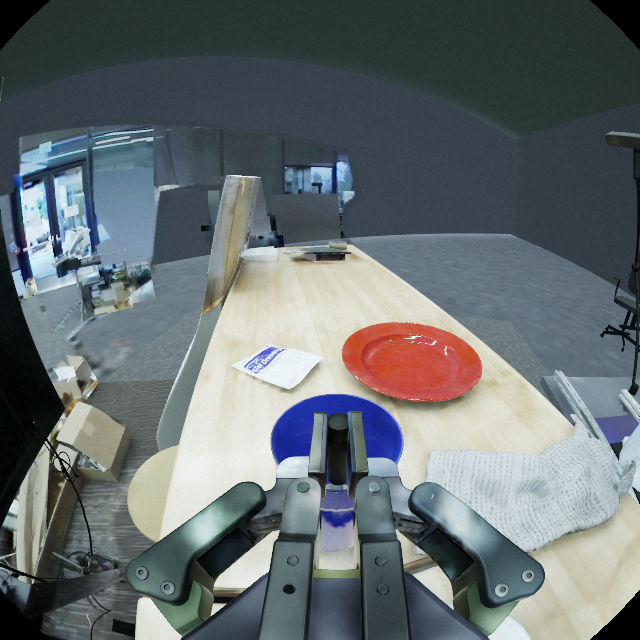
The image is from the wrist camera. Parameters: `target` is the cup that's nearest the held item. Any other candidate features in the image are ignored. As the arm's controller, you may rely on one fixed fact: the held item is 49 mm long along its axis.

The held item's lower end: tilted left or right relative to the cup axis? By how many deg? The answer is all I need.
1.0 degrees right

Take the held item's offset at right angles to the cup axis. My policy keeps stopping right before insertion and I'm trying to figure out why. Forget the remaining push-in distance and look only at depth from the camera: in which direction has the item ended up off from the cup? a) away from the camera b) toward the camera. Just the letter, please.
b

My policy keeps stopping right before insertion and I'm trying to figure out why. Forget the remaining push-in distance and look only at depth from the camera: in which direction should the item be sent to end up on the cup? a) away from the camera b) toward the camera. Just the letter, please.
a

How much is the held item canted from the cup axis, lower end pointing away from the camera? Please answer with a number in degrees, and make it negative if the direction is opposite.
1.4

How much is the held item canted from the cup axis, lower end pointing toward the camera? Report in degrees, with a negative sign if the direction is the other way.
-1.4
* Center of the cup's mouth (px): (337, 435)
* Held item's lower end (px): (338, 476)
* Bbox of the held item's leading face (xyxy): [327, 468, 348, 485]
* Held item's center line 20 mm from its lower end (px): (338, 456)
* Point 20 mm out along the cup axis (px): (338, 413)
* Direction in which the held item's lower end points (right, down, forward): [0.03, 0.89, 0.45]

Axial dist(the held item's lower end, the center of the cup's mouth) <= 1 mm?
Yes
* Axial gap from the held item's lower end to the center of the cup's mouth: 0.7 mm
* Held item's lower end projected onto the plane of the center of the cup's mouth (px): (338, 477)
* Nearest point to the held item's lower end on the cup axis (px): (337, 434)
